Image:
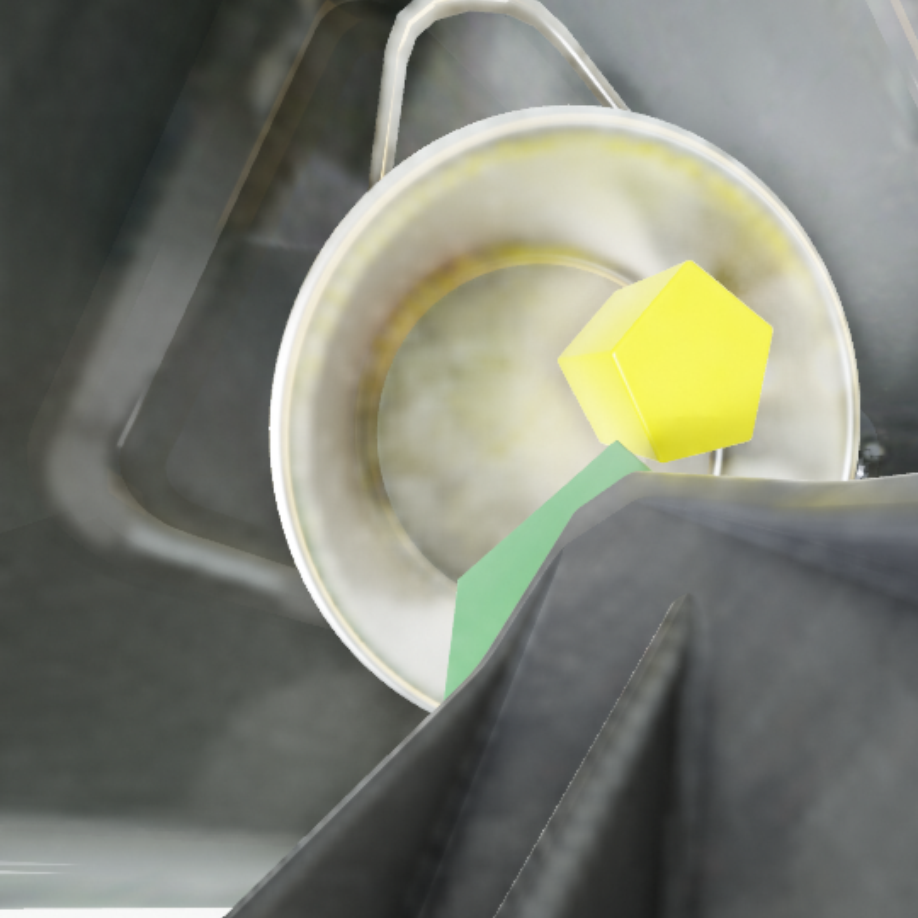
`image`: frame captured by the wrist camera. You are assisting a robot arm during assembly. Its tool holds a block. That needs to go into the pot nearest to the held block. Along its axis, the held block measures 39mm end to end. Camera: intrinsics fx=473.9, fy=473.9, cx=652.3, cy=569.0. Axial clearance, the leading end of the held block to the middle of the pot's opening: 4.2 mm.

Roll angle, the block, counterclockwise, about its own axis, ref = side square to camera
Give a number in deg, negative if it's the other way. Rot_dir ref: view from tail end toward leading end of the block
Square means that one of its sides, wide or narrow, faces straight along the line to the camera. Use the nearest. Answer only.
19

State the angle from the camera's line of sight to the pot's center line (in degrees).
28°

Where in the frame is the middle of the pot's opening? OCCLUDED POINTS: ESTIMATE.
(643, 492)

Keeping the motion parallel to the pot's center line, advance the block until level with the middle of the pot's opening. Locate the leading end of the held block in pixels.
(576, 549)

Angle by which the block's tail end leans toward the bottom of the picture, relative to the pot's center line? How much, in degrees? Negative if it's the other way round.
5

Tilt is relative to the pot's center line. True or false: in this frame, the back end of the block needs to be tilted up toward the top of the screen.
True

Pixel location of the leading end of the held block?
(583, 556)

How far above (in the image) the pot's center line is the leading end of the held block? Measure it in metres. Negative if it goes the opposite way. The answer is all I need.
-0.0100

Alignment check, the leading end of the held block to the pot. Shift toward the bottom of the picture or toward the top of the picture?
Up

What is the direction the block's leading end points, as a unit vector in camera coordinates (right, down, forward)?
[-0.31, -0.42, 0.85]

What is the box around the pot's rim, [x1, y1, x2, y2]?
[291, 130, 852, 734]

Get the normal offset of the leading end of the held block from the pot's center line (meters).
0.0178 m
